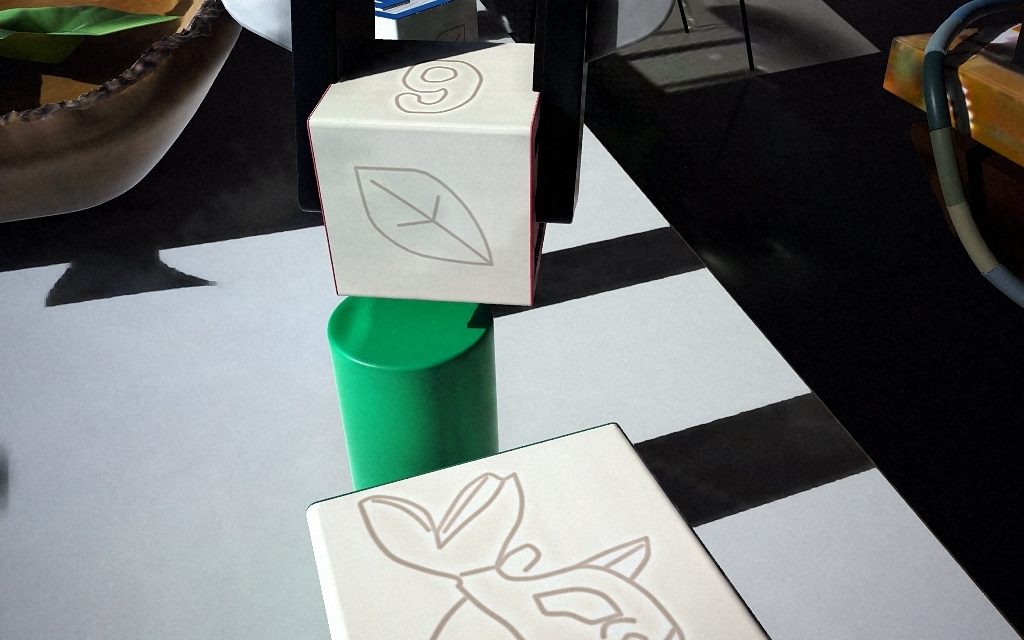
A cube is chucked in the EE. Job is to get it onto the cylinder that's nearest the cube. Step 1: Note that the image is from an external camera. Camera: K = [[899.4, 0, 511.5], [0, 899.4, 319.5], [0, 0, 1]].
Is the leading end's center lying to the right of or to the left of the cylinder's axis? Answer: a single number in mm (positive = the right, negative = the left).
8
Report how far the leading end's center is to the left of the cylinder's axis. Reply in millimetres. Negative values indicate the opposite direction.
-8
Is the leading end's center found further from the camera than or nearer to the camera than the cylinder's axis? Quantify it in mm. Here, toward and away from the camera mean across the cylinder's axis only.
0 mm
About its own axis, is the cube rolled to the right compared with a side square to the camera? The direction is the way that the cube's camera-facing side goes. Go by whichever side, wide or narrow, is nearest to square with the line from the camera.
No
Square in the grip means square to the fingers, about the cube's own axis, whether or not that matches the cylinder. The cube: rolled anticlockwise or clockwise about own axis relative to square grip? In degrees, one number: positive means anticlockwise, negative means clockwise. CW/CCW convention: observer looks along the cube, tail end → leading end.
0
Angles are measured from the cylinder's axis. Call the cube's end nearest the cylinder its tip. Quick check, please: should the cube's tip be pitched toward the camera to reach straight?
Yes
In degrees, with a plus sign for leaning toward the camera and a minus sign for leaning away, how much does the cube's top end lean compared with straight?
+5°
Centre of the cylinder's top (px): [410, 316]
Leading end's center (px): [450, 249]
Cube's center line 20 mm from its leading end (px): [443, 140]
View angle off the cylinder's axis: 57°
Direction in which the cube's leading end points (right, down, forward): [0.01, 0.78, 0.63]
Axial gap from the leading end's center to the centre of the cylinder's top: 12 mm
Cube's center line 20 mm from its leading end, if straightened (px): [443, 135]
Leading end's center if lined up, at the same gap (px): [404, 254]
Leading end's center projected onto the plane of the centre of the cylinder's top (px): [454, 312]
